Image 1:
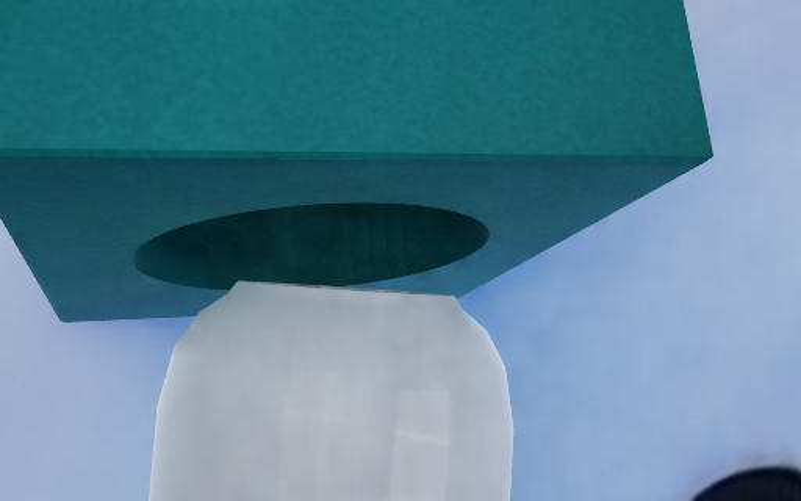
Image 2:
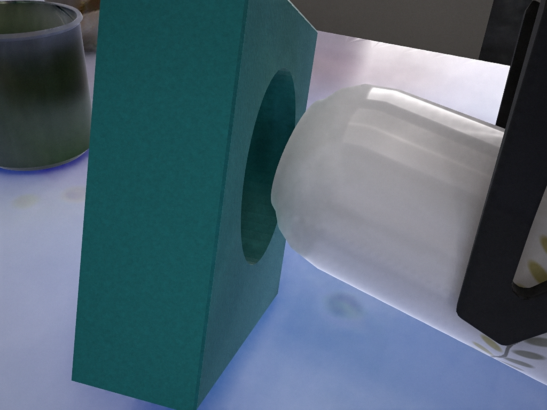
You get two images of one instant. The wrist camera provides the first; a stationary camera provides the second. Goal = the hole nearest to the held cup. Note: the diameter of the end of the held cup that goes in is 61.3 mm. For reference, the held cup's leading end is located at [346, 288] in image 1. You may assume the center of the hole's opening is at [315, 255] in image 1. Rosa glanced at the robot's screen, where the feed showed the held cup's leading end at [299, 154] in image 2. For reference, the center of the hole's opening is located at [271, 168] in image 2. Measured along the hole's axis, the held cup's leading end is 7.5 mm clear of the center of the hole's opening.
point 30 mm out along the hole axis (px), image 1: [328, 421]
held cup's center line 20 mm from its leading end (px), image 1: [338, 402]
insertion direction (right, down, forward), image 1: [-0.10, -0.97, 0.23]
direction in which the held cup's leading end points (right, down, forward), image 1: [0.07, -1.00, 0.04]
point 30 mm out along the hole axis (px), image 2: [363, 184]
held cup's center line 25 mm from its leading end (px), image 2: [369, 185]
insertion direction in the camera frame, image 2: [-0.96, -0.18, 0.20]
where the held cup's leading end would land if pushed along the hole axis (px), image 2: [277, 151]
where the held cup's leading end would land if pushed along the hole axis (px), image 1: [343, 247]
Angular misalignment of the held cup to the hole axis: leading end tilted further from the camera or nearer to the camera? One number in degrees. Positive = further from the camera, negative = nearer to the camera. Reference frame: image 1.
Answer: -12
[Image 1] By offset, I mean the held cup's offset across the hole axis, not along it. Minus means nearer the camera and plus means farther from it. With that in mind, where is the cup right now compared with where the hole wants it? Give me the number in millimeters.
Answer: -4 mm
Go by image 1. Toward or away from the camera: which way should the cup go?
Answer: Away from the camera
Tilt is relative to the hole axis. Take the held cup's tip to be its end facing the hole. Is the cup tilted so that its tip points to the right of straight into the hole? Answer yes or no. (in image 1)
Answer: yes
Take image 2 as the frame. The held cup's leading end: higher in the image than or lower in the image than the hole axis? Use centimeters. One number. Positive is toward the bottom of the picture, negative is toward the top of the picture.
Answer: -0.6
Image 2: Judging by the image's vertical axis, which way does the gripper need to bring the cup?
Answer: Down
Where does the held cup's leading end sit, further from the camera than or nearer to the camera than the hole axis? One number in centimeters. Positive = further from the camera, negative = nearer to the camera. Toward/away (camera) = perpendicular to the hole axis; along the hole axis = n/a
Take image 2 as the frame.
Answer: 0.3
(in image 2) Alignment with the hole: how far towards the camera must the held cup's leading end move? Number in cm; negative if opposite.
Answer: 0.3
